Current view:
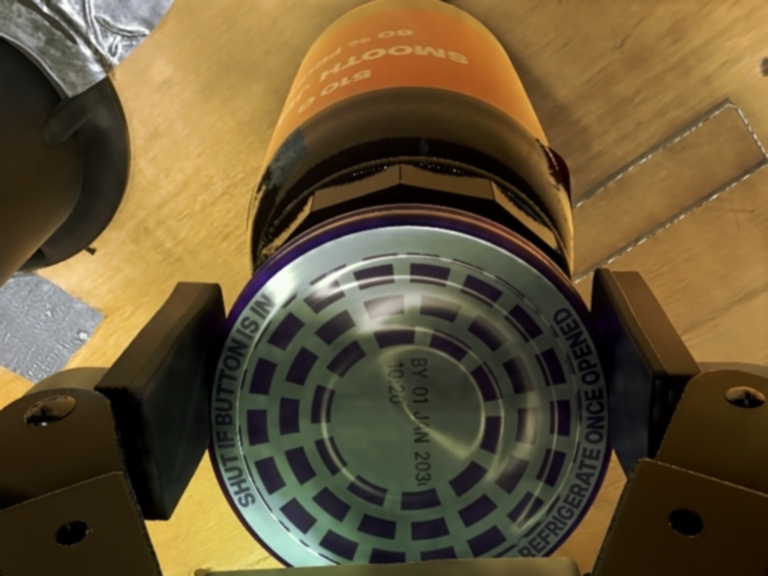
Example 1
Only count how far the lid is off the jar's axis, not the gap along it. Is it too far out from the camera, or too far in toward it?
Too far out from the camera, 3.8 mm.
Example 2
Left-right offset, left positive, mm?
0.9 mm
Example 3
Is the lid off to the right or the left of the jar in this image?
The left
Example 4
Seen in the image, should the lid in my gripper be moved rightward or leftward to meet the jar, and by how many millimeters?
Rightward, 0.9 mm
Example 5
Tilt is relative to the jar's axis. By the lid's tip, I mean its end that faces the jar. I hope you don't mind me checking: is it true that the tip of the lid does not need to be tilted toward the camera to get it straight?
No
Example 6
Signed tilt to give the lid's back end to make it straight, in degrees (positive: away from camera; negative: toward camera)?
+20°
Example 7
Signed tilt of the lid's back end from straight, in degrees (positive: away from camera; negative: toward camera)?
-20°
